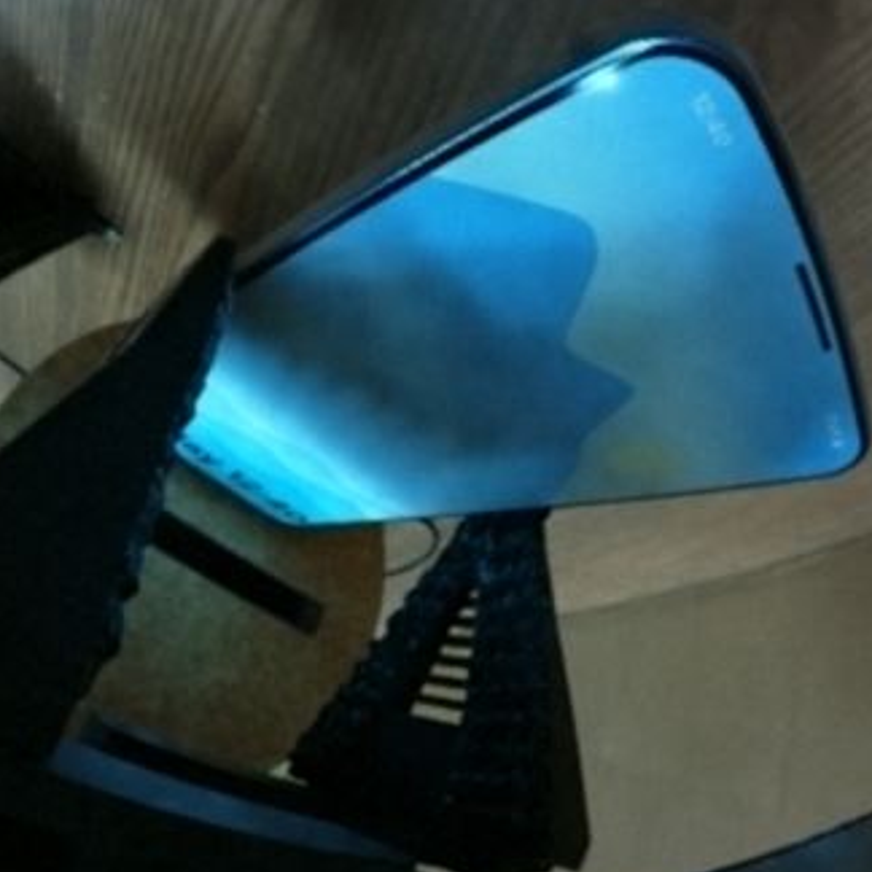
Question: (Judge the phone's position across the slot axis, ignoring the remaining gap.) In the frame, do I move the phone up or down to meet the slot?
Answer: down
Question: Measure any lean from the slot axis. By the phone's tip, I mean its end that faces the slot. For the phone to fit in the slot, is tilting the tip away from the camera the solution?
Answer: No
